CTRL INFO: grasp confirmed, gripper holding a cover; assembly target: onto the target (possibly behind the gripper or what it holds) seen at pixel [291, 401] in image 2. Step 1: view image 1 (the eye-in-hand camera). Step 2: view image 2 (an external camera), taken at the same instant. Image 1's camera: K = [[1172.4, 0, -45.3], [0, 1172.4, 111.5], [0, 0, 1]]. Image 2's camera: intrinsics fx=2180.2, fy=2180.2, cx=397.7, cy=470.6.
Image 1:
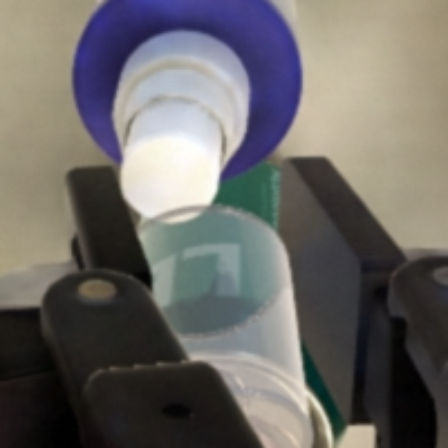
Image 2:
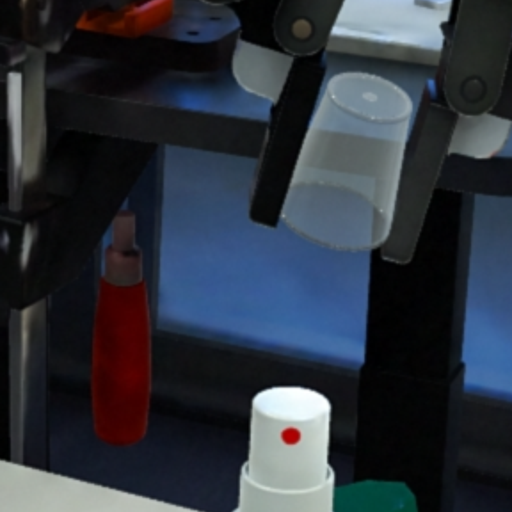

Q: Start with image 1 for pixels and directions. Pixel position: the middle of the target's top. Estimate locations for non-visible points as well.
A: [168, 181]

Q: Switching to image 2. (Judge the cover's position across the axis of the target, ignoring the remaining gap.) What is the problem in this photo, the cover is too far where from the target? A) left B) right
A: B

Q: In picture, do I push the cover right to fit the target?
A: No

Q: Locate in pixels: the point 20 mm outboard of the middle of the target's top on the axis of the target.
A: [296, 320]

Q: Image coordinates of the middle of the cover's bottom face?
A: [333, 217]

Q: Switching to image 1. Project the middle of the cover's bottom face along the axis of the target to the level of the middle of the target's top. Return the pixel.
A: [208, 155]

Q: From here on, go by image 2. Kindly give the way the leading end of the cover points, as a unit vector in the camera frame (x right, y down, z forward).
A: [-0.27, 0.75, 0.61]

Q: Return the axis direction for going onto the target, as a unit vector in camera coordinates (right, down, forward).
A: [-0.07, 0.89, 0.44]

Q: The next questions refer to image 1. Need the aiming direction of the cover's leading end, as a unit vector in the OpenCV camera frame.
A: [0.02, -0.56, 0.83]

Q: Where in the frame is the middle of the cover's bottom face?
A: [197, 273]

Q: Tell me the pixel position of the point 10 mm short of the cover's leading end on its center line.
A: [208, 322]

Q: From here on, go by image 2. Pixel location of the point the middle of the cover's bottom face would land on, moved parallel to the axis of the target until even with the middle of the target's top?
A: [322, 393]

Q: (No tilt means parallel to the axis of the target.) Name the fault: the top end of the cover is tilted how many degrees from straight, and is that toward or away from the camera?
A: 12.7 degrees toward the camera

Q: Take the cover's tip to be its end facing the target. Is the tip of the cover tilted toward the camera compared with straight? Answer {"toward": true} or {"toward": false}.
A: {"toward": false}

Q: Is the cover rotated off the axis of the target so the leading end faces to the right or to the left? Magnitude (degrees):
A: 11.3° left

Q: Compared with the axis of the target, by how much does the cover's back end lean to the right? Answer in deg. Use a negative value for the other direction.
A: 11.3

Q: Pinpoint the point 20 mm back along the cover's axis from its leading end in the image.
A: [356, 141]

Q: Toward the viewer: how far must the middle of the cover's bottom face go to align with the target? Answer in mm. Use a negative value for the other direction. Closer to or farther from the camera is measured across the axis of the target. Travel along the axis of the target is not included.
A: 5

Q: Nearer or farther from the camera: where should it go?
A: nearer

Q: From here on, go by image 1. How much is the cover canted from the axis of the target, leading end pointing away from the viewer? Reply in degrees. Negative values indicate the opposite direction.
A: -11.7

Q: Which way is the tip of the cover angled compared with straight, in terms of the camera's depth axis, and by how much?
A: Toward the camera, 11.7°
